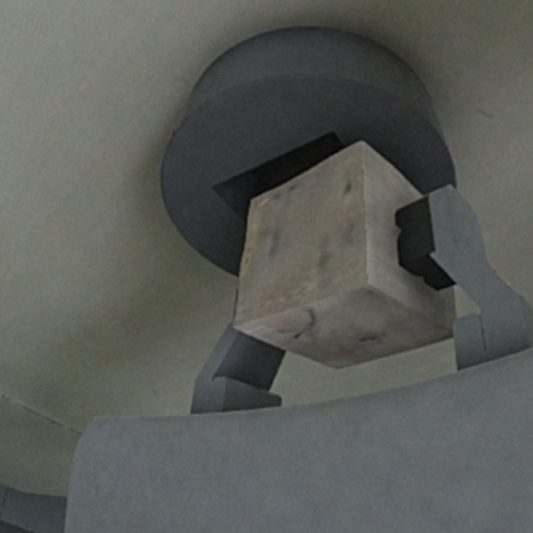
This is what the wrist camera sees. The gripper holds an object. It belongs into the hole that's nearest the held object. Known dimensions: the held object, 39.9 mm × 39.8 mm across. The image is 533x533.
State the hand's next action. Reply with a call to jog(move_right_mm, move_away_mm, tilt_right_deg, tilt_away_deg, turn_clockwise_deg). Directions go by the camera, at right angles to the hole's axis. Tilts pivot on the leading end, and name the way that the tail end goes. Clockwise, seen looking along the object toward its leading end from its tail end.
jog(-12.3, 8.5, 1, -8, 10)
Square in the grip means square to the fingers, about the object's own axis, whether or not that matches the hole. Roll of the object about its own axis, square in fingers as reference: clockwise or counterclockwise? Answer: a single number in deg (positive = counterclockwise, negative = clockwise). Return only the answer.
1
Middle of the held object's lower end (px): (348, 206)
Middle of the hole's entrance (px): (307, 207)
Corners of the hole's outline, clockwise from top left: (210, 187), (333, 130), (398, 224), (286, 265)
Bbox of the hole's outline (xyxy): [210, 130, 398, 265]
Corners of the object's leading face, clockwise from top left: (250, 199), (361, 137), (442, 210), (337, 256)
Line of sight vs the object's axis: 53°
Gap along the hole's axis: 8.1 mm
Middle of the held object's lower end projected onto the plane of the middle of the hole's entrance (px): (347, 187)
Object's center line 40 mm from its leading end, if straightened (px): (353, 325)
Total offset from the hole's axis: 15.0 mm
